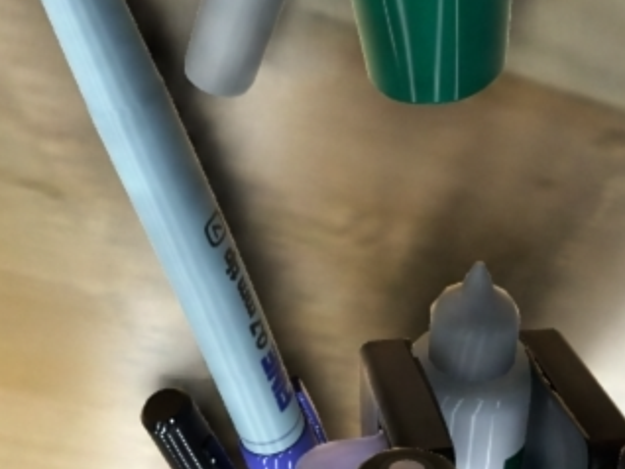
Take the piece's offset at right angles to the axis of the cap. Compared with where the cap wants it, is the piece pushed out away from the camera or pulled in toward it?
Pulled in
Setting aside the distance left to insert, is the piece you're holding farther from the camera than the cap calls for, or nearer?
Nearer
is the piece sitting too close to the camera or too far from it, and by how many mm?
too close to the camera, 2.4 mm
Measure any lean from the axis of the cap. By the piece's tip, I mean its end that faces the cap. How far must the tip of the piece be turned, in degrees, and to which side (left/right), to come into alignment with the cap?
7.0 degrees, left
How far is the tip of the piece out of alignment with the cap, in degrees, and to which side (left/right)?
7.0 degrees, right
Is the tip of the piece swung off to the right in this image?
Yes.
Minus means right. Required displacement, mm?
4.2 mm
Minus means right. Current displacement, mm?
-4.2 mm
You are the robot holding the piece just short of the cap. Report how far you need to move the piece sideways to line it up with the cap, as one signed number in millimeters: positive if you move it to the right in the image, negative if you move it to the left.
-4.2 mm
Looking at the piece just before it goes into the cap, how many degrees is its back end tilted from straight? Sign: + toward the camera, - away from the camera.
+10.9°
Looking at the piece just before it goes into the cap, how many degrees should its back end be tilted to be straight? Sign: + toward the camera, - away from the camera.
-10.9°
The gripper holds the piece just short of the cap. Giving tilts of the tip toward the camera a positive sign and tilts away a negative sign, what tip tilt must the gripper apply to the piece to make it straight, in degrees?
+10.9°
